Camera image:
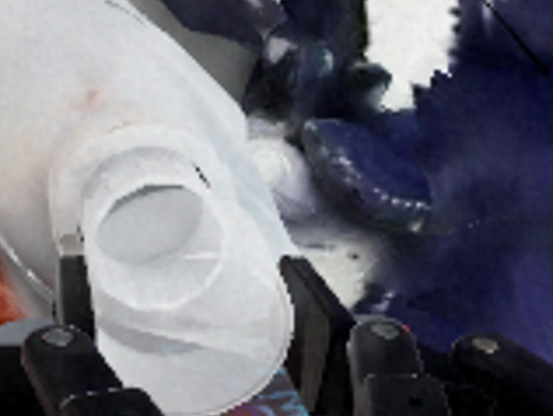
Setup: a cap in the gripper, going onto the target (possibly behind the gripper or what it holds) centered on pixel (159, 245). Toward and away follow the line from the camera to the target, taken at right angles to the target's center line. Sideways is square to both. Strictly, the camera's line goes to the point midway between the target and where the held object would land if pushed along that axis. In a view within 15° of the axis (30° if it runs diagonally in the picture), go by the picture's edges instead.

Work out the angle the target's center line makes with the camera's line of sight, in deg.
23°
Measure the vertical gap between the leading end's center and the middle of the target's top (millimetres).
30 mm
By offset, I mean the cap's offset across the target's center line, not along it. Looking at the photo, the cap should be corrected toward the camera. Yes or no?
No
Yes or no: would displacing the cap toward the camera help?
No
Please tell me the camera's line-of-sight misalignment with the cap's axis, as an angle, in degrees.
32°
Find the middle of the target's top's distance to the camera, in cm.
20.4 cm
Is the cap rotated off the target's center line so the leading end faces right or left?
right
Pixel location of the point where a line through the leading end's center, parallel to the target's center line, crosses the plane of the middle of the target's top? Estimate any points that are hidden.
[155, 234]
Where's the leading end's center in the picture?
[175, 278]
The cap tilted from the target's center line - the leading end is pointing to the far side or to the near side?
near side
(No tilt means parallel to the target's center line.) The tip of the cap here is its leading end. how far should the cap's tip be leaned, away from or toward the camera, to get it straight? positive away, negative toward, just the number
+6°
